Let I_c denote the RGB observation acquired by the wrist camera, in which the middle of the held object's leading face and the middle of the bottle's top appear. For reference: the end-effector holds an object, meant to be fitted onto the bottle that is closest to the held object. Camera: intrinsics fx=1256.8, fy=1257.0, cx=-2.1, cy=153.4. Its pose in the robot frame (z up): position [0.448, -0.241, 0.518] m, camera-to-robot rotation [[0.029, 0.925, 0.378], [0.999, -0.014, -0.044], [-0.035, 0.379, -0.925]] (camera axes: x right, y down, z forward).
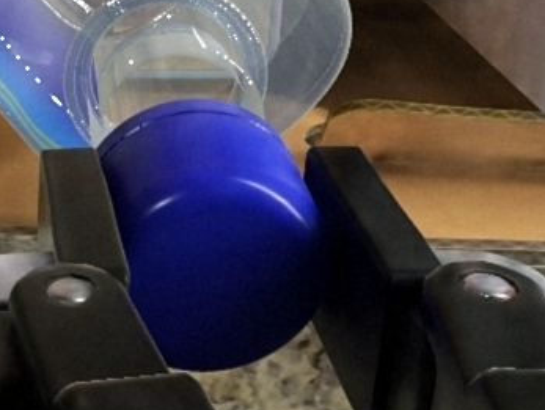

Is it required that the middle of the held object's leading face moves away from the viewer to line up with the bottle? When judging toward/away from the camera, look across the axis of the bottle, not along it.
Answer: no
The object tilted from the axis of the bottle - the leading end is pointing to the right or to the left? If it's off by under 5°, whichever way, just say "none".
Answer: none
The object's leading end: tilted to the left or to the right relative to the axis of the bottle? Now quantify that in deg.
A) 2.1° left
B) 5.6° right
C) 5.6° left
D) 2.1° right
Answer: A
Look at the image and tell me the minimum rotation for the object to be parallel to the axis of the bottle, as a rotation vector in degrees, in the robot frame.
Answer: [4, -5, 0]
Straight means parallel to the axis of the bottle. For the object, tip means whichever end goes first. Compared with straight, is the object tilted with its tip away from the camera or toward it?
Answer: It's tilted with its tip toward the camera.
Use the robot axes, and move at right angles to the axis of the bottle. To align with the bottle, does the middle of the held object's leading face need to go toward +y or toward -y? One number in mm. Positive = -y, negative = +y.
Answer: 0.4
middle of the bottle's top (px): [177, 127]
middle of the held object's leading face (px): [187, 197]
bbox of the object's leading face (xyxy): [78, 97, 296, 289]
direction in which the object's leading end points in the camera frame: [-0.03, -0.46, 0.89]
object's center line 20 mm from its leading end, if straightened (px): [203, 263]
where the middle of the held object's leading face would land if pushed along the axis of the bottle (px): [179, 166]
